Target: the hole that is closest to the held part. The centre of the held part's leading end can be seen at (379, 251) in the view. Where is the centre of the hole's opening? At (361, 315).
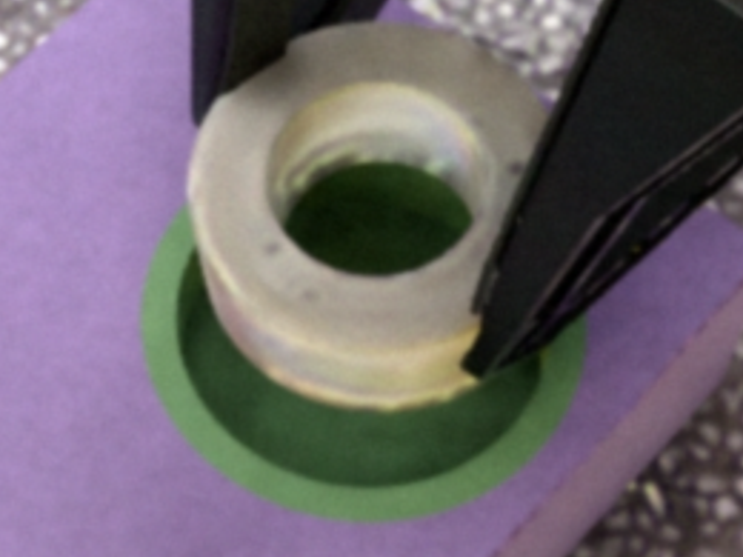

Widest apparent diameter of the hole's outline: 375 px
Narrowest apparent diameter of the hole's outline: 329 px
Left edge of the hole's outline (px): (173, 307)
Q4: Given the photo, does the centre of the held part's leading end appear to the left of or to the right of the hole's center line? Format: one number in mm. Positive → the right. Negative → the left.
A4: 1.7
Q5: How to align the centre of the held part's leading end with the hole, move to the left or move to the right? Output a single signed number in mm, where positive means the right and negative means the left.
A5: -1.7
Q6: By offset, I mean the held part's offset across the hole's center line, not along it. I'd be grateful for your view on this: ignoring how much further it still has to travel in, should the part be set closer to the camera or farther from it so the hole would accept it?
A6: closer
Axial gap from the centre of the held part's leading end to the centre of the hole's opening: 3.1 mm
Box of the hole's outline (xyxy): [176, 157, 549, 487]
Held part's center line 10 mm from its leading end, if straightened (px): (381, 207)
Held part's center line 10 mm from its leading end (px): (377, 210)
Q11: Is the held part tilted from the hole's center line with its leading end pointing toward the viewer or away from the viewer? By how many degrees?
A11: 2.9° away
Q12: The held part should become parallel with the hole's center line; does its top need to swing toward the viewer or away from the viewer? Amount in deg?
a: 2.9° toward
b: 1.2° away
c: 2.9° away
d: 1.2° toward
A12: c
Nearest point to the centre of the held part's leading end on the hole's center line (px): (362, 302)
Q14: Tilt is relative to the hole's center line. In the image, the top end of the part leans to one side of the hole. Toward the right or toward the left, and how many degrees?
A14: Toward the left, 2.9°
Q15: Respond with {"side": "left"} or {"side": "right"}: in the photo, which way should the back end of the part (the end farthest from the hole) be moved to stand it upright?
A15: {"side": "right"}
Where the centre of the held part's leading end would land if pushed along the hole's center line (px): (378, 264)
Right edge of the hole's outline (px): (553, 323)
